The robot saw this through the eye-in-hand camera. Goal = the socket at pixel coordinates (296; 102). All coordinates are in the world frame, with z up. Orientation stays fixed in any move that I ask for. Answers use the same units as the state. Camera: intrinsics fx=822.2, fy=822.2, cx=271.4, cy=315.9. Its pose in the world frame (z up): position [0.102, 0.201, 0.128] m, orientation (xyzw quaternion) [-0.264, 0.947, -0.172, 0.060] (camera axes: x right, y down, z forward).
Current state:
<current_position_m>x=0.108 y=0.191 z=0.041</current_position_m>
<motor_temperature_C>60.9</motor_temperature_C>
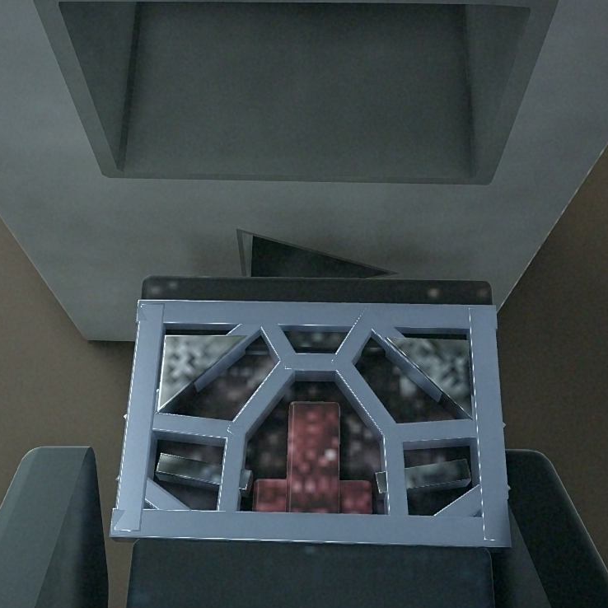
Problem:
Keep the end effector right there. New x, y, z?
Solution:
x=0.108 y=0.191 z=0.041
